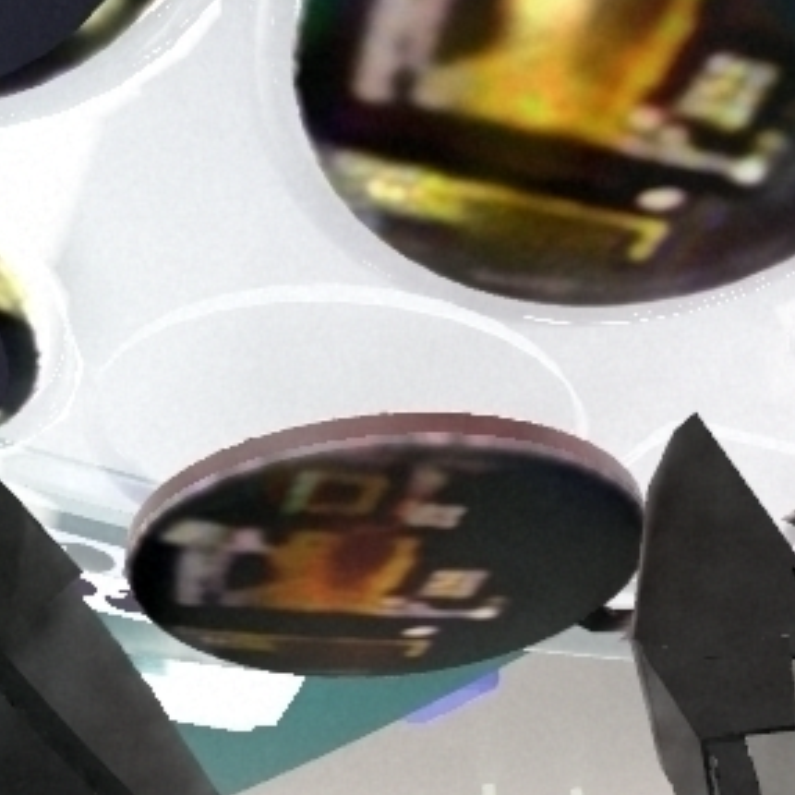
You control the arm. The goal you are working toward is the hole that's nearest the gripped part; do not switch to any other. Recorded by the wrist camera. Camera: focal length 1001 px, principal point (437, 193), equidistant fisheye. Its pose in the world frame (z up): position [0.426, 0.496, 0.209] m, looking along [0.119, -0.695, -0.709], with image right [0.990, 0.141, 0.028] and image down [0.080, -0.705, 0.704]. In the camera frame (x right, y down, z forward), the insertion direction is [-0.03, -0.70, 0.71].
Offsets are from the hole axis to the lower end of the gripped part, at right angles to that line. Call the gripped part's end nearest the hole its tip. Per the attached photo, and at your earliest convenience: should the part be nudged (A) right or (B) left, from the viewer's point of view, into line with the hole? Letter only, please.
B
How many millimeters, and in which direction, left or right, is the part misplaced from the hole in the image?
5.1 mm, right
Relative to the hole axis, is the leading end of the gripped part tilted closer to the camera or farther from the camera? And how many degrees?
Farther, 3 degrees
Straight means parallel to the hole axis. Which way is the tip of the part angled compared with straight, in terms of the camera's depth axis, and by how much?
Away from the camera, 3°
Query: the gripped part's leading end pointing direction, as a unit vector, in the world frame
[-0.08, -0.06, -0.99]
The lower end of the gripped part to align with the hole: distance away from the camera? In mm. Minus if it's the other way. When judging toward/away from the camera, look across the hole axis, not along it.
3.9
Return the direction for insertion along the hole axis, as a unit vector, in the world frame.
[0.00, 0.00, -1.00]
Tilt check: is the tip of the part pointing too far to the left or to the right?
left
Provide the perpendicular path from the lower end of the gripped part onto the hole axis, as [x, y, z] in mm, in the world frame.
[-4.8, -4.2, 0.0]
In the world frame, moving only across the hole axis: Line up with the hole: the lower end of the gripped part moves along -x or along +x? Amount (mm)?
-x, 4.8 mm
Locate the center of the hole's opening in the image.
(334, 459)
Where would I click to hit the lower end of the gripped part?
(388, 556)
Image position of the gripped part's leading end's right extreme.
(637, 535)
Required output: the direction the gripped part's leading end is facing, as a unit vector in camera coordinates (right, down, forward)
[-0.12, -0.66, 0.74]
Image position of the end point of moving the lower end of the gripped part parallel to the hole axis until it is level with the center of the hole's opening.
(388, 440)
